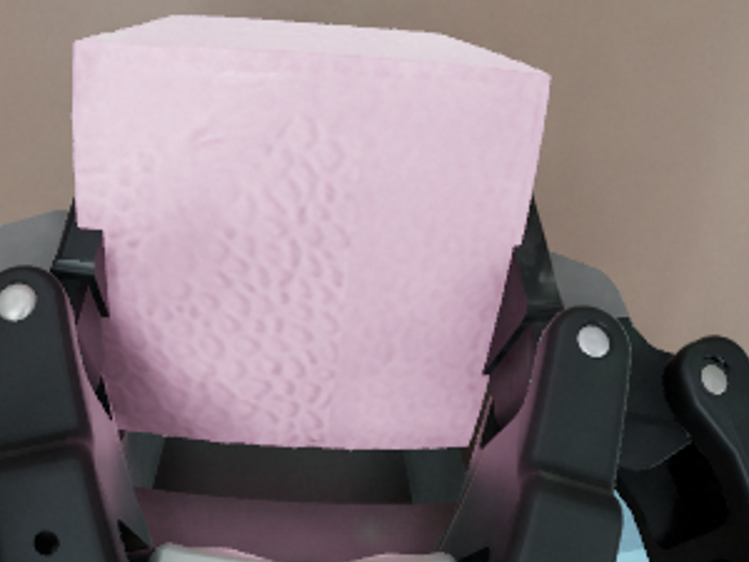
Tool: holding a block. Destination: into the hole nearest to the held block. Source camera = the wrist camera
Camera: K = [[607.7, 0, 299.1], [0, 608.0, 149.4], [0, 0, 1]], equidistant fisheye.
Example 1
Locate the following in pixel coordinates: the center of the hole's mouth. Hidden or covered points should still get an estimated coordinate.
(295, 384)

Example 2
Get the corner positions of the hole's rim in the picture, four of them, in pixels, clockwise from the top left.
(173, 291), (418, 310), (475, 503), (108, 481)

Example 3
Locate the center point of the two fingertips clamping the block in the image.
(302, 133)

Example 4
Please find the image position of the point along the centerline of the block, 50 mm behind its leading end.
(304, 93)

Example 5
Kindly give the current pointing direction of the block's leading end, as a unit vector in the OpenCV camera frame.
[-0.07, 0.96, 0.26]

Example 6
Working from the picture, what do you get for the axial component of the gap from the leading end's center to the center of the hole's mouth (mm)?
9.3 mm

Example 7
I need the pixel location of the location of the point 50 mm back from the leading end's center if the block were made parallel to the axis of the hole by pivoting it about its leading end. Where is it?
(310, 96)

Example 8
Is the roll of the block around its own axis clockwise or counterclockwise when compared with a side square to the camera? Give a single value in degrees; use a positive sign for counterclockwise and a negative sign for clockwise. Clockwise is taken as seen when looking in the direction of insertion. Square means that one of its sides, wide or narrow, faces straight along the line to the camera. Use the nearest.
1

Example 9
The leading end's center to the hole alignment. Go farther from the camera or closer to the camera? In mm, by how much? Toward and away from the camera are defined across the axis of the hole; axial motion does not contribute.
Closer, 1.4 mm

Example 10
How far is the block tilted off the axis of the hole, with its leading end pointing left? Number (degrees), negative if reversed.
-1

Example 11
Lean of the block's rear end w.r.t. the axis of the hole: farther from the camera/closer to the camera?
Farther

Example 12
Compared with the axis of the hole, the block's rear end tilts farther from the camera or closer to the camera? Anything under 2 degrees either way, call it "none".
Farther

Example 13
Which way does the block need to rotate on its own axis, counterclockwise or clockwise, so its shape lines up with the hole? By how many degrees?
0 degrees
